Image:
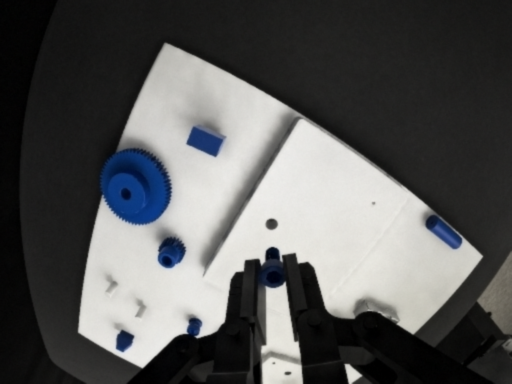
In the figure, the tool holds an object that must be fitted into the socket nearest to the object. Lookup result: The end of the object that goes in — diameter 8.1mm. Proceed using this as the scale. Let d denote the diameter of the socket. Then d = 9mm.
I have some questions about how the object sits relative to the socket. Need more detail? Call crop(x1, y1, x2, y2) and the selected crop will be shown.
crop(190, 200, 320, 330)
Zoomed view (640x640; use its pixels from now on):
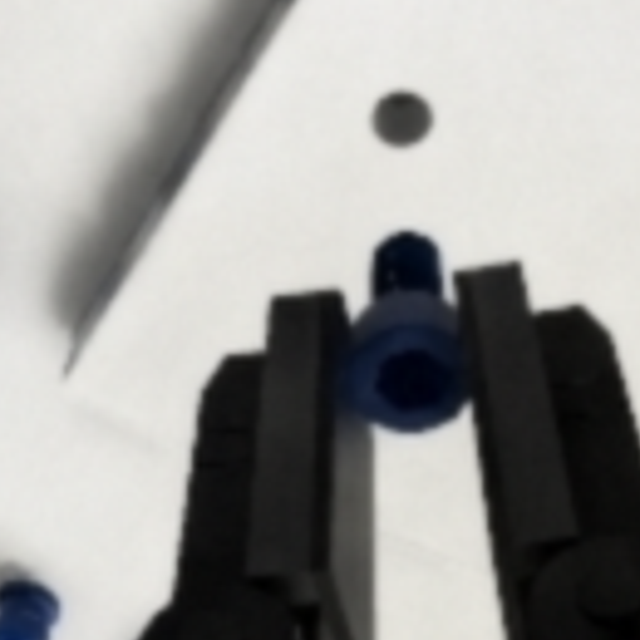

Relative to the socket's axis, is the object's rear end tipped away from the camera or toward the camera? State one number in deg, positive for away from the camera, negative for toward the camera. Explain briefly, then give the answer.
If it were straight, the object would be seen about 33° from end-on
It's seen about 25° from end-on
Its rear end leans 33 - 25 = 8° toward the camera, so its leading end points away from the camera
Final answer: -8

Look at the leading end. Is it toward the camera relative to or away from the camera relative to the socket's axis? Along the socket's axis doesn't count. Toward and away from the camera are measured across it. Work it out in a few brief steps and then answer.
Leading end at [406, 261], socket at [401, 119]
Gap along the axis ≈ 42.6 mm
Pushed straight in, it lands at [397, 104]
Its miss has a component of 14.8 px toward the camera
Scale that way ≈ 6.08 px/mm
Offset = 14.8 / 6.08 = 2.4 mm
Final answer: Toward
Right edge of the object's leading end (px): [440, 259]
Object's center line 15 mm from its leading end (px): [408, 320]
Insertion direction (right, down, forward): [0.03, -0.33, 0.94]
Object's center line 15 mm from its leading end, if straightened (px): [410, 336]
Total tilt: 8 degrees
